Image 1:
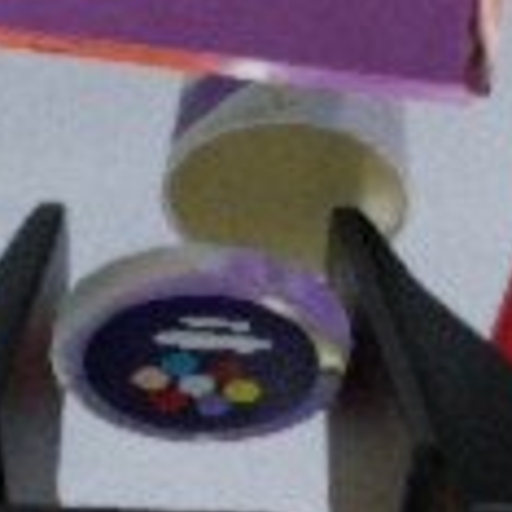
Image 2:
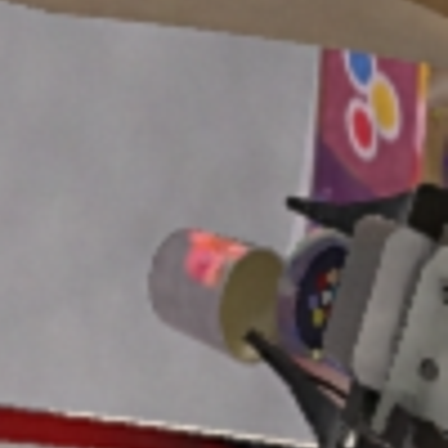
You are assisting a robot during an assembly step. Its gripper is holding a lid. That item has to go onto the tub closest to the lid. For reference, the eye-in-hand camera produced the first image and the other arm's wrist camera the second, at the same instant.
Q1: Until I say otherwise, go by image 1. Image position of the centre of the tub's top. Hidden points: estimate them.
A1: (284, 207)
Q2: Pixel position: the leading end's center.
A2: (201, 342)
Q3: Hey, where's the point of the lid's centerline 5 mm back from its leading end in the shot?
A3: (200, 367)
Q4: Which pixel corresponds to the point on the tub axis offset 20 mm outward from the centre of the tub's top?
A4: (277, 302)
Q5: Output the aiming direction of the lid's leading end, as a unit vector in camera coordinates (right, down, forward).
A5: [0.05, -0.81, 0.58]
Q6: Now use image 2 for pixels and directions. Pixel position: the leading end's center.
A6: (317, 294)
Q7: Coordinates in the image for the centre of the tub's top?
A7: (258, 307)
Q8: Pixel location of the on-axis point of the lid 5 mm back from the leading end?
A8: (327, 298)
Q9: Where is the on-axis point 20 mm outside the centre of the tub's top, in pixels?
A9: (293, 321)
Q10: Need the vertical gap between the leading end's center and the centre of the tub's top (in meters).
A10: 0.029 m
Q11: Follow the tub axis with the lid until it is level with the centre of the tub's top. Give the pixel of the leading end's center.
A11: (264, 274)
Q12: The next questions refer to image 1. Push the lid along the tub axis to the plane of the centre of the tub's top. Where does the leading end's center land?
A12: (216, 202)
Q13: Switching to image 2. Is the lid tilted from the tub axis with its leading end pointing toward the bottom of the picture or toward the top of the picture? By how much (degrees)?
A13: Up, 4 degrees
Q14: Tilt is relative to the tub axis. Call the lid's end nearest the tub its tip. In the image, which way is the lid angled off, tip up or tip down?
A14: Tip up
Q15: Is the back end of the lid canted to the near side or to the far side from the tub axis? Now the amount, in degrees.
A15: Far side, 4 degrees
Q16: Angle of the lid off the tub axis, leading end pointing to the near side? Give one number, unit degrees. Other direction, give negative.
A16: +4
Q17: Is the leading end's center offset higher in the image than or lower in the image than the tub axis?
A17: Higher
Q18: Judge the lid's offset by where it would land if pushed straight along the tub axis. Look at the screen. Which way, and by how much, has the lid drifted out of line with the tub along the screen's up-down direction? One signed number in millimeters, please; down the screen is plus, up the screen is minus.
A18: -12 mm
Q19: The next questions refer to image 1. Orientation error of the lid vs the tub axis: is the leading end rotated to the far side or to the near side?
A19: Far side
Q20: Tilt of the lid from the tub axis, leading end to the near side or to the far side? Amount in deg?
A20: Far side, 4 degrees
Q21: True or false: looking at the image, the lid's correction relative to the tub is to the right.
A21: True
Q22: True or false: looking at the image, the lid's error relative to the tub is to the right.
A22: False
